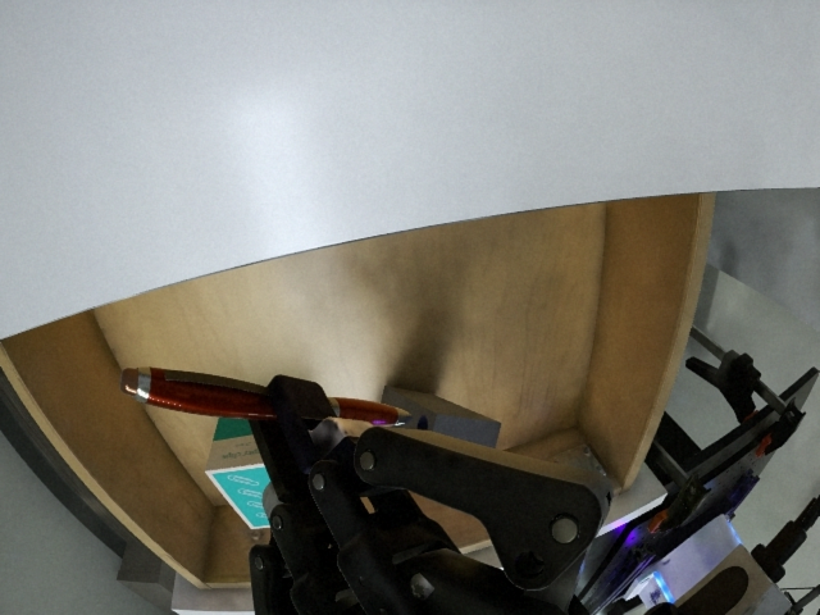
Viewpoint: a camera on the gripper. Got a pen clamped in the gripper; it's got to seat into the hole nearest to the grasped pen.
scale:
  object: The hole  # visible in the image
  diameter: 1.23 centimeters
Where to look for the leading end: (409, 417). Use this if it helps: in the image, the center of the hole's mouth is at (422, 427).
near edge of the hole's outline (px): (427, 428)
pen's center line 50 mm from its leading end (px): (335, 412)
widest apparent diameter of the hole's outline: 23 px
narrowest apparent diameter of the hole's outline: 10 px
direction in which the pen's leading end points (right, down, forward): [0.60, 0.25, 0.76]
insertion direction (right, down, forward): [0.91, 0.25, 0.34]
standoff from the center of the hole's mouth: 9 mm
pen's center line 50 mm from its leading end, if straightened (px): (312, 399)
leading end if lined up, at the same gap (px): (406, 425)
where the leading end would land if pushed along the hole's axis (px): (425, 419)
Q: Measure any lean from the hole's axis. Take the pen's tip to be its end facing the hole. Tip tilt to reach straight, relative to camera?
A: 30° toward the camera.
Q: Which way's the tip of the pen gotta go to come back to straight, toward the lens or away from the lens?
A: Toward
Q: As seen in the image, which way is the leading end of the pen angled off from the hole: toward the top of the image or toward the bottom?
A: top
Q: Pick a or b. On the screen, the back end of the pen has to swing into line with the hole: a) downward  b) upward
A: b
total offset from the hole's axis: 5 mm
